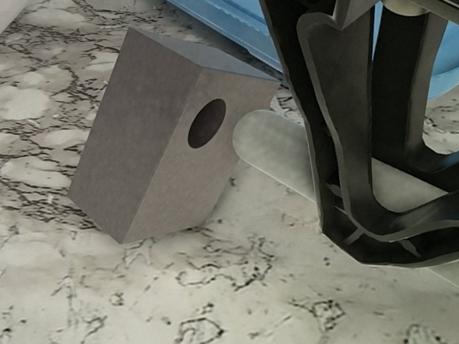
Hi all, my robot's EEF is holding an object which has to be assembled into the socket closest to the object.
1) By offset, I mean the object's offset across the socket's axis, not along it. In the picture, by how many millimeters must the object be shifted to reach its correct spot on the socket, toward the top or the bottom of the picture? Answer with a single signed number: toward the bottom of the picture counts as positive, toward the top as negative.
+4 mm
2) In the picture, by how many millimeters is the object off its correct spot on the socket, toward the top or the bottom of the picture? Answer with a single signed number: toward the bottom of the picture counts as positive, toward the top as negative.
-4 mm
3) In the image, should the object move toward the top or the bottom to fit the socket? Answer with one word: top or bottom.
bottom
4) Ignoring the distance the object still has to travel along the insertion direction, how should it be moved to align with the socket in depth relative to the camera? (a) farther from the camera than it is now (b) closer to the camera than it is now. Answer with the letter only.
a
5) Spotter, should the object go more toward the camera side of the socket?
No
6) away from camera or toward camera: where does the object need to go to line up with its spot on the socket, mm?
away from camera, 2 mm
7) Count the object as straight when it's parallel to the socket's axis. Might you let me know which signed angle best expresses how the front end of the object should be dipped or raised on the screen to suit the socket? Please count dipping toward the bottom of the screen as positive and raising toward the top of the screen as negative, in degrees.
-3°
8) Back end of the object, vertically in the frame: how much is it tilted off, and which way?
3°, up
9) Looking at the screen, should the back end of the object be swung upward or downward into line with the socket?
downward
